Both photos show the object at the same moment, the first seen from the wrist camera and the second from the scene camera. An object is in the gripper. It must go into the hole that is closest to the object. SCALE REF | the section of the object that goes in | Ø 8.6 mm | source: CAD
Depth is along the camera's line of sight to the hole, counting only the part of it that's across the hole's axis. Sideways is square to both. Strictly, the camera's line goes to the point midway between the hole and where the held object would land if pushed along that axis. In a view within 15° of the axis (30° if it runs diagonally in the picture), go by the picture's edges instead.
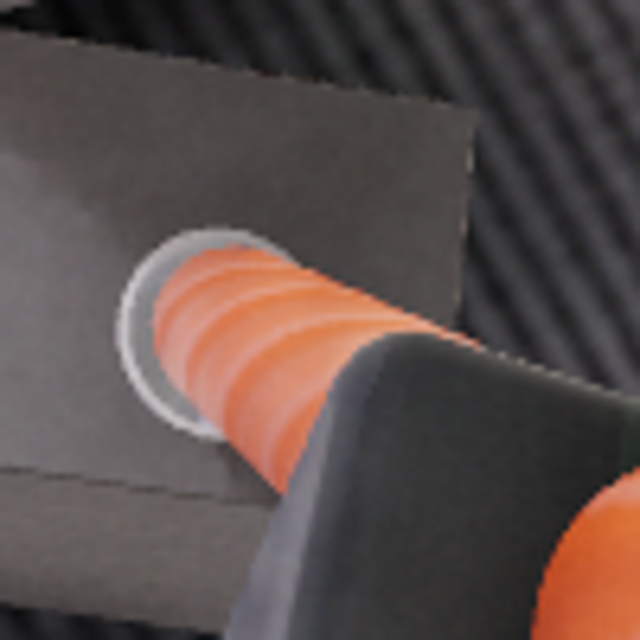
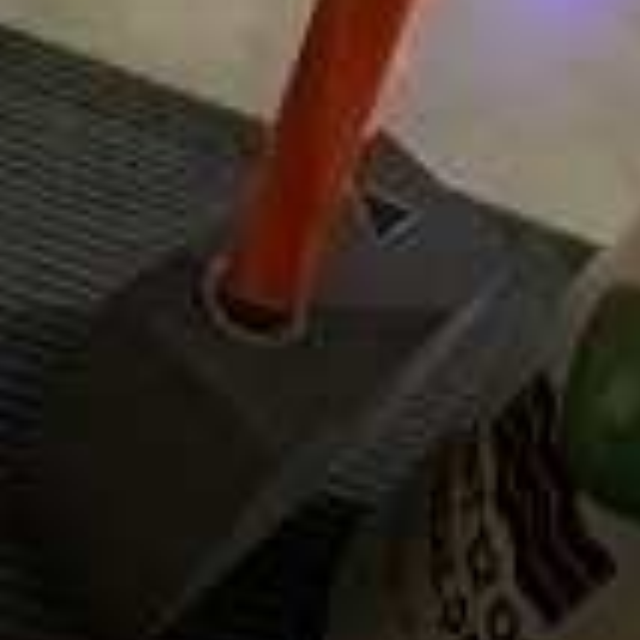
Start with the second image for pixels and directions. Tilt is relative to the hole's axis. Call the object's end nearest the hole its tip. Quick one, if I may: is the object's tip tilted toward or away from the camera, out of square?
Toward

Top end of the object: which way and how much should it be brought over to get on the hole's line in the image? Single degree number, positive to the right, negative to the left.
12°

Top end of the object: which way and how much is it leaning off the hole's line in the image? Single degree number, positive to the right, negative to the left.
-12°
